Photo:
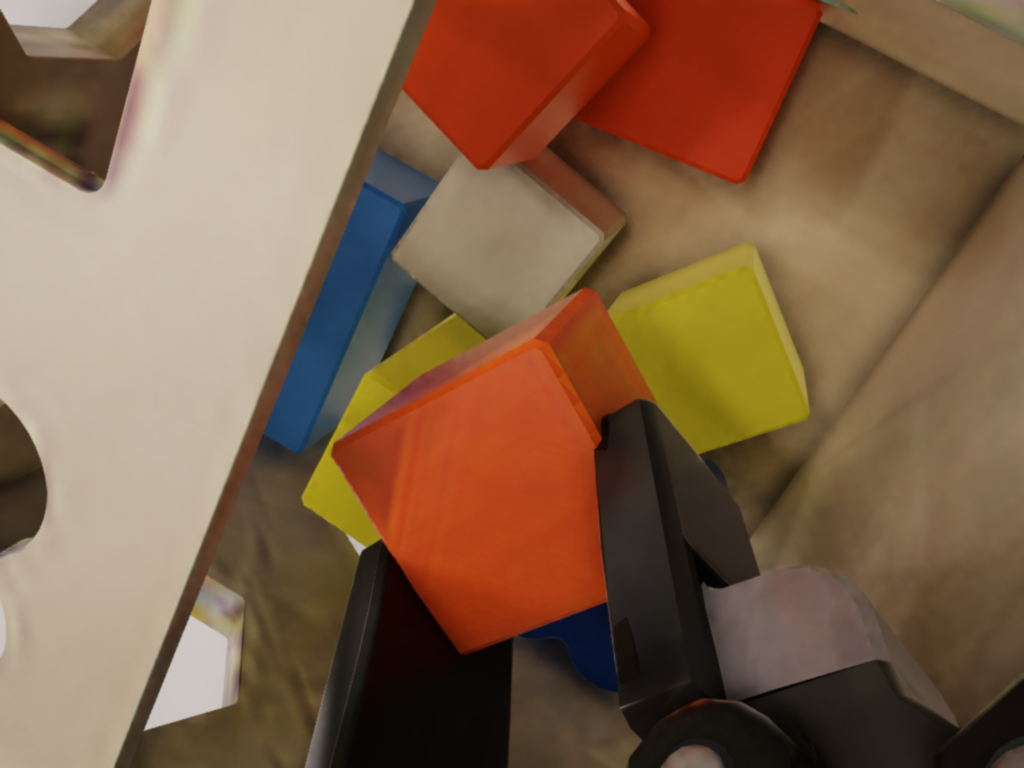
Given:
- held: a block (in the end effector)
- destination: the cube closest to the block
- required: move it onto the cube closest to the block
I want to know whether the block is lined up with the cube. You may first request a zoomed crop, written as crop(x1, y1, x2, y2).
crop(340, 110, 960, 730)
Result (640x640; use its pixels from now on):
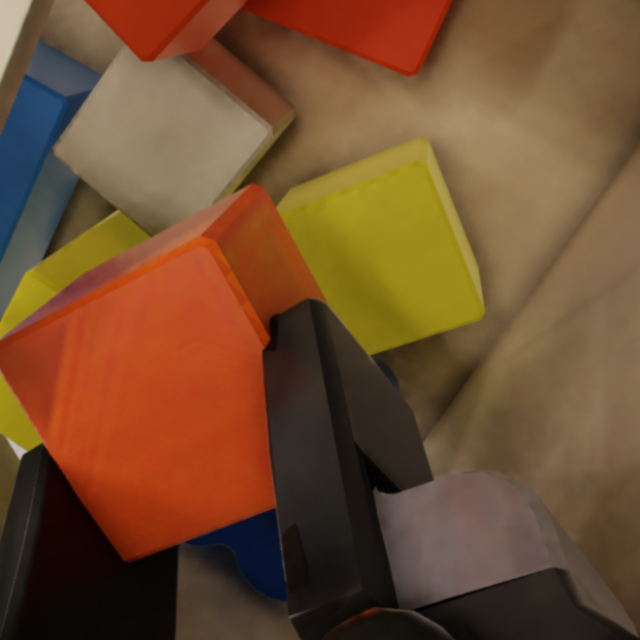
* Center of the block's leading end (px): x=219, y=323
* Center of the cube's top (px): x=372, y=270
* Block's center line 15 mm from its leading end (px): x=191, y=365
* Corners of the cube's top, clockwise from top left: x=259, y=222, x=424, y=157, x=489, y=319, x=324, y=372
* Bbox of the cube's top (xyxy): [259, 157, 489, 372]
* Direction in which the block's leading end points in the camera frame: [0.26, -0.29, 0.92]
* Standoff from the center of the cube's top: 39.6 mm
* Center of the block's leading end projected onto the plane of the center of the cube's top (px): x=270, y=245
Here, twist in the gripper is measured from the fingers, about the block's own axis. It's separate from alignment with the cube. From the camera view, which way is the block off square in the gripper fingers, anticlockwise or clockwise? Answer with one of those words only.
clockwise
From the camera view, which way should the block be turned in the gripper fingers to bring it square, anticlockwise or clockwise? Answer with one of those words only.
anticlockwise
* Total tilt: 0°
